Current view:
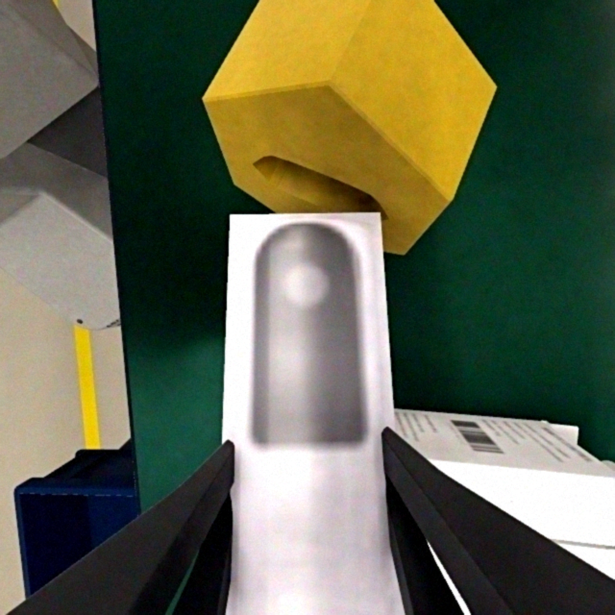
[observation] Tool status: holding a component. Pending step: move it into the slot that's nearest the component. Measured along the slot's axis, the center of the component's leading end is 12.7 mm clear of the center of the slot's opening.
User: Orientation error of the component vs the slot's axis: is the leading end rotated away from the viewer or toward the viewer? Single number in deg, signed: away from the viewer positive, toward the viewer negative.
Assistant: +6

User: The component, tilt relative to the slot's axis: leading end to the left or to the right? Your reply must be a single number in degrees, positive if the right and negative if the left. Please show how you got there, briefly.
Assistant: Leading end at (305, 214)
50 mm back along its center line: (307, 353)
If it were straight, that would be at (244, 340)
The difference has a component of 61.5 px to the right
At about 3.01 px/mm, that's 61.5 / 3.01 = 20.4 mm
Its back end leans asin(20.4 / 50) = 24° that way, so its leading end points to the left
=> -24

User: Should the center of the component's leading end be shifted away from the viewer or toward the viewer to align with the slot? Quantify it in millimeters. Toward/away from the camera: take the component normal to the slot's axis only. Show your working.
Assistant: Leading end at (305, 214), slot at (319, 191)
Gap along the axis ≈ 12.7 mm
Pushed straight in, it lands at (319, 184)
Its miss has a component of 5.6 px toward the viewer
Scale that way ≈ 1.36 px/mm
Offset = 5.6 / 1.36 = 4.1 mm
=> away, 4.1 mm

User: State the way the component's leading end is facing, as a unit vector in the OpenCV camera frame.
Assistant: [-0.02, -0.98, 0.21]

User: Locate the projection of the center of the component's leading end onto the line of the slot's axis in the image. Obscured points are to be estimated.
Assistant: (305, 219)
